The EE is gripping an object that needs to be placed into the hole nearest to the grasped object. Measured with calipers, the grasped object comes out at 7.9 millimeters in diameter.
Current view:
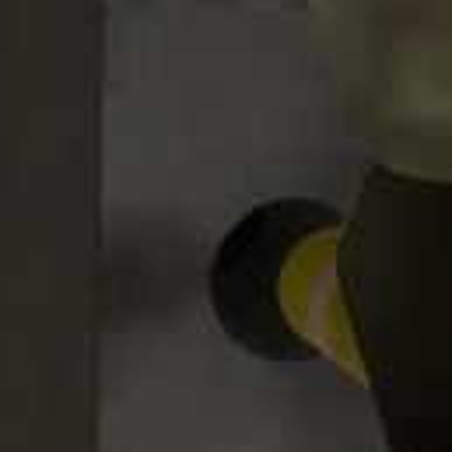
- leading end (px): (328, 279)
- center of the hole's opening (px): (293, 280)
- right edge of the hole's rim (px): (373, 268)
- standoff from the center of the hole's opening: 6.8 mm
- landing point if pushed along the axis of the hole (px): (292, 254)
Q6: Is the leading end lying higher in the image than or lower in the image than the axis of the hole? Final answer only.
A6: higher
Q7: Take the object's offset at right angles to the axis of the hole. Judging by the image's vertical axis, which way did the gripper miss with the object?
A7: Up
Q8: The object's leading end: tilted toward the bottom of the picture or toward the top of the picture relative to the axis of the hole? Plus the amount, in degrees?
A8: 0°
